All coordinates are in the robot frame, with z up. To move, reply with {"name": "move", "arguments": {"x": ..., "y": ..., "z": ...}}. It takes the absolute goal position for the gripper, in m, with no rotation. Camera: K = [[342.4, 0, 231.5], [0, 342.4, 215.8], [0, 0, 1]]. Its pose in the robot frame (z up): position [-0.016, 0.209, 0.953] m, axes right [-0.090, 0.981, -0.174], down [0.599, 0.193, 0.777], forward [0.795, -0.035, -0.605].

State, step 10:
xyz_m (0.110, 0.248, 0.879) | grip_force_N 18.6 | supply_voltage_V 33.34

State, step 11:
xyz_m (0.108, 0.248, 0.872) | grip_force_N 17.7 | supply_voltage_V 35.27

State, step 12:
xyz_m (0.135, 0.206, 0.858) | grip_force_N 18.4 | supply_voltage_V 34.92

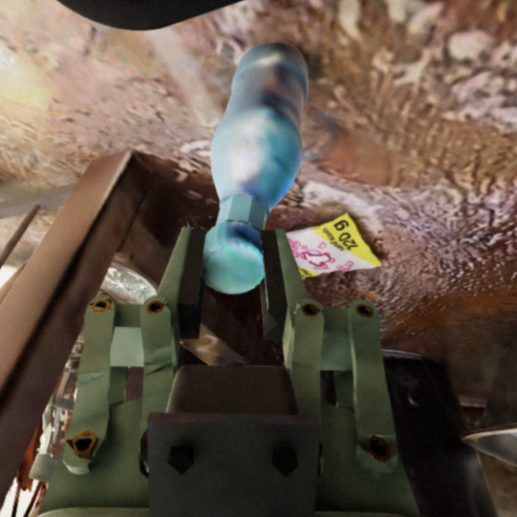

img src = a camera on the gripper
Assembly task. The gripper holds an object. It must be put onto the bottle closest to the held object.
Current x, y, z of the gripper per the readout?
(0.135, 0.206, 0.858)
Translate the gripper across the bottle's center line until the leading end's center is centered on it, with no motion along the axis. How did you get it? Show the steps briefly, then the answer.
Now at (0.135, 0.206, 0.858)
Move by (0.000, 0.002, 0.000)
x: 0.135 + 0.000 = 0.135
y: 0.206 + 0.002 = 0.208
z: 0.858 + 0.000 = 0.858
Final answer: {"name": "move", "arguments": {"x": 0.135, "y": 0.208, "z": 0.858}}
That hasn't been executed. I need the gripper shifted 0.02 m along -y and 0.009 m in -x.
{"name": "move", "arguments": {"x": 0.126, "y": 0.186, "z": 0.858}}
